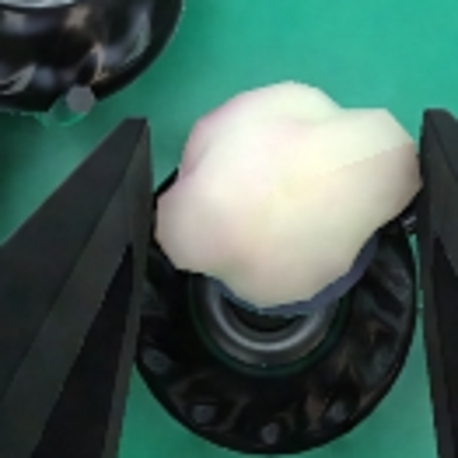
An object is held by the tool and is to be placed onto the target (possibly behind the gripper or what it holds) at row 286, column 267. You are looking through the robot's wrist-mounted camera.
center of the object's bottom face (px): [282, 208]
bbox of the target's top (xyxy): [193, 208, 341, 368]
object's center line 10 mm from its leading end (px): [282, 202]
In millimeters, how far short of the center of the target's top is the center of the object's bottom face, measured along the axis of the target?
Unclear when looking along the axis: probably 0 to 7 mm. A look from the side would settle it.
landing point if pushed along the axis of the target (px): [282, 209]
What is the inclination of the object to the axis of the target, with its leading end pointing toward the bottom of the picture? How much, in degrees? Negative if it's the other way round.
0
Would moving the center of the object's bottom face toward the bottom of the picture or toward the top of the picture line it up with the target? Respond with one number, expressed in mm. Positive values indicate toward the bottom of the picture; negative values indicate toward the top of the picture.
9
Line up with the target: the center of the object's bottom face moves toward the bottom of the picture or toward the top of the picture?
down
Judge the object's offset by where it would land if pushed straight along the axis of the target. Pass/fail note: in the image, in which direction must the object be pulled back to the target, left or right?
Left
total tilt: 1 deg
